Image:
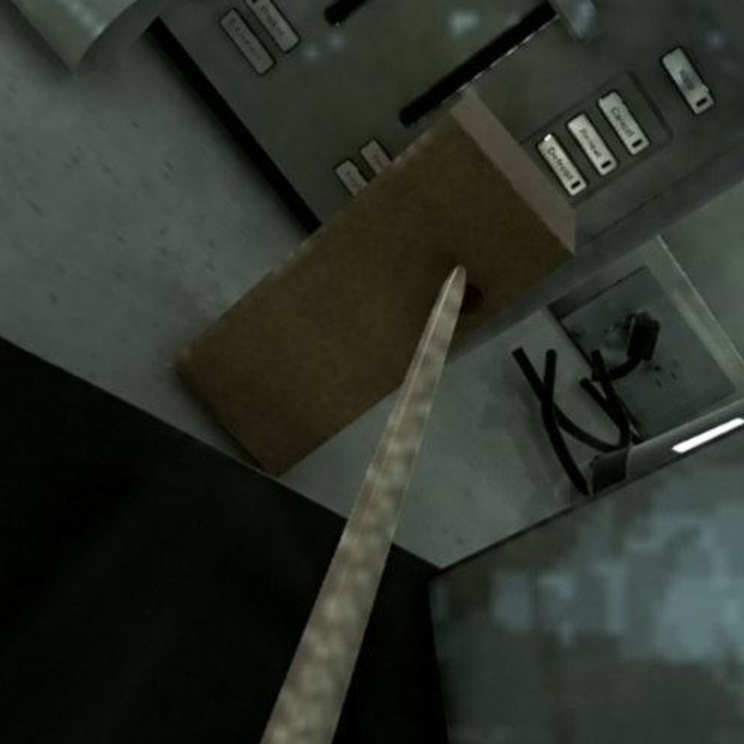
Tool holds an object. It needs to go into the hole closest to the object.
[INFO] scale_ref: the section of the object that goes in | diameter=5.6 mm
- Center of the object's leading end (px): (460, 269)
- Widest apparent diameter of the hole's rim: 34 px
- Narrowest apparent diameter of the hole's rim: 31 px
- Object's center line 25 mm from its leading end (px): (447, 305)
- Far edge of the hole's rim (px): (460, 313)
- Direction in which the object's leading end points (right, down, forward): [0.17, -0.35, 0.92]
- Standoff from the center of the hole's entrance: 1 mm
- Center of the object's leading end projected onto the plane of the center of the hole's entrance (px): (461, 267)
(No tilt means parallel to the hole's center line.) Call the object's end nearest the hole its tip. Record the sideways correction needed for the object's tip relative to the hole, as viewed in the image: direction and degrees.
Right, 2°
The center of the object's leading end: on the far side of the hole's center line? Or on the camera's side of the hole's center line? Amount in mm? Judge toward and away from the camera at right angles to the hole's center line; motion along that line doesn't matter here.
7 mm to the camera's side
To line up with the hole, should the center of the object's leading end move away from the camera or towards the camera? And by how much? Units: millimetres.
7 mm away
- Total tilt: 2 degrees
